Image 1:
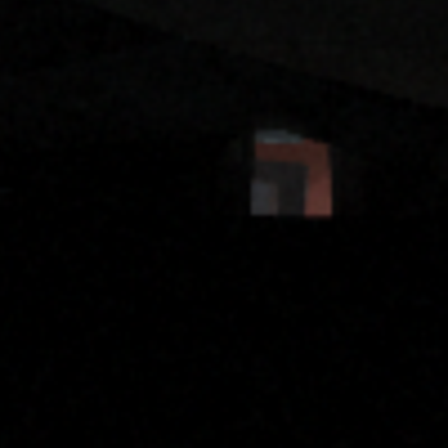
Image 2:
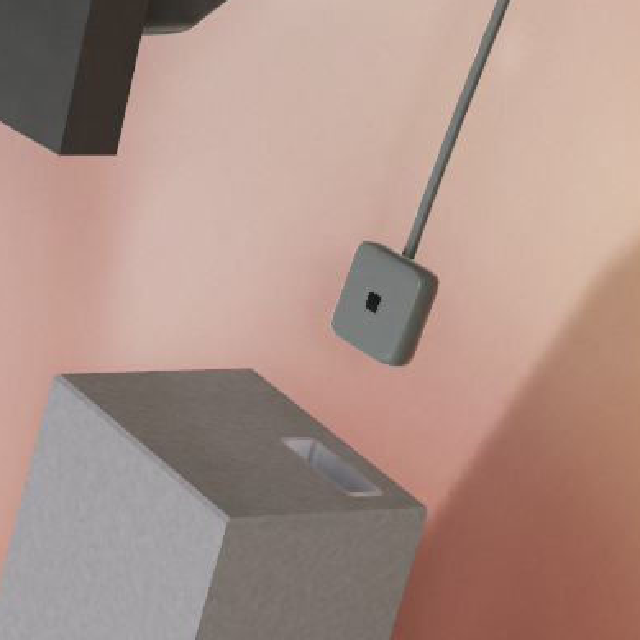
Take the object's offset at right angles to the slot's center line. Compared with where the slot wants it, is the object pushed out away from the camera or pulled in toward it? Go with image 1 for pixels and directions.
Pulled in
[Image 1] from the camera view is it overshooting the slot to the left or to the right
to the right
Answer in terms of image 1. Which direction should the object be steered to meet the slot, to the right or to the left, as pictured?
It should be steered to the left.
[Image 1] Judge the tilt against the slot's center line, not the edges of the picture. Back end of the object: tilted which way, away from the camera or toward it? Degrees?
Away from the camera, 8°
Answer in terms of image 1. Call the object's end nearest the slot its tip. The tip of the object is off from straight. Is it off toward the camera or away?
toward
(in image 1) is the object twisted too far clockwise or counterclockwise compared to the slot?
counterclockwise
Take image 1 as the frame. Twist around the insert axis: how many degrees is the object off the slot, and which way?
3°, counterclockwise
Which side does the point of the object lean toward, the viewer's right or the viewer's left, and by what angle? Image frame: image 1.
The viewer's right, 2°
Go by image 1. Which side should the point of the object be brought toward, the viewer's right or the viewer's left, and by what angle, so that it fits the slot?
The viewer's left, 2°
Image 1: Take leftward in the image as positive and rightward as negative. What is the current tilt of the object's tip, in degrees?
-2°
